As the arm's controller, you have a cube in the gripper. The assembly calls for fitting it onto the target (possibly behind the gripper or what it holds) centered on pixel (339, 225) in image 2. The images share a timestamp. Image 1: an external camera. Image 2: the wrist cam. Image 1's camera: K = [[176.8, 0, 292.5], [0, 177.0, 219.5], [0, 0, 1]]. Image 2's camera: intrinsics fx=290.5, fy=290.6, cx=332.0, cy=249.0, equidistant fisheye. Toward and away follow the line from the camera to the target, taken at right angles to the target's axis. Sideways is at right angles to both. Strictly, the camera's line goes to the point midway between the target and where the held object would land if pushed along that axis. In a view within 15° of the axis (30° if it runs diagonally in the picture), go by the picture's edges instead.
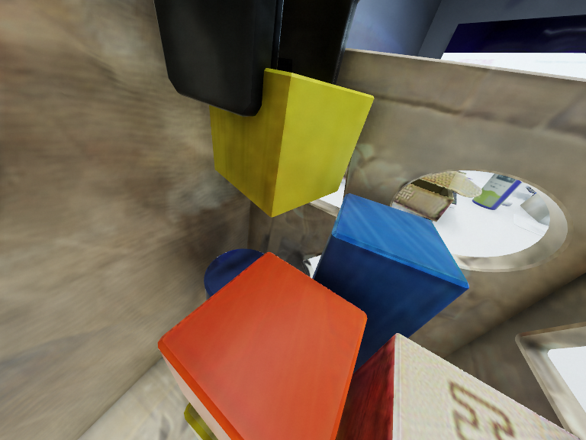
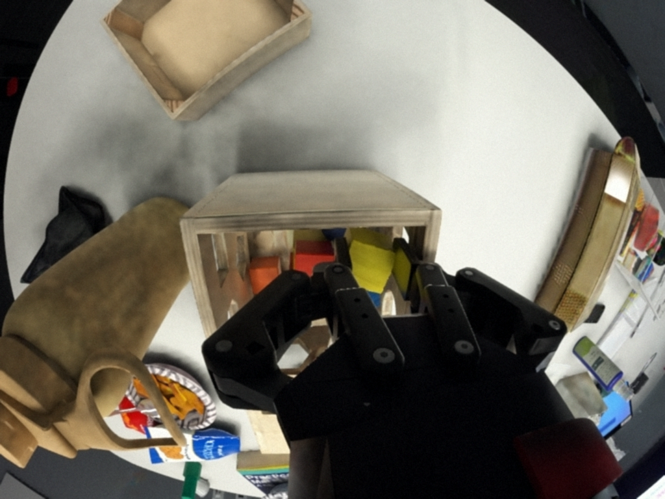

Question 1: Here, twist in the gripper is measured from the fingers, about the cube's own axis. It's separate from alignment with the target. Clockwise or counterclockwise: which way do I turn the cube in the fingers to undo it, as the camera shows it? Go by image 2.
counterclockwise
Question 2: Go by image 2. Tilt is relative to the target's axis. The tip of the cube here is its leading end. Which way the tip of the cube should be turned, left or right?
It should be turned to the left.
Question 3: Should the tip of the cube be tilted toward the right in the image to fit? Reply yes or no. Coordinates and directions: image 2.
no
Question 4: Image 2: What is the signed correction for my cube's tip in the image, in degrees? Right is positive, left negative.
-4°
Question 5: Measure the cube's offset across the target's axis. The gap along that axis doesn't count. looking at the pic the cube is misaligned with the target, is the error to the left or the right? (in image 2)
to the right
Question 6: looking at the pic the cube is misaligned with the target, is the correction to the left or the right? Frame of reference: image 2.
to the left
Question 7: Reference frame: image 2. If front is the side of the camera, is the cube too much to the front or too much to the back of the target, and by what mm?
Too much to the back, 7.8 mm.
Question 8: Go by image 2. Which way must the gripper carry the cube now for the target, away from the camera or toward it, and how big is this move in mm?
Toward the camera, 7.8 mm.
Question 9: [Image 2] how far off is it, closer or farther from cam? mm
farther, 7.8 mm
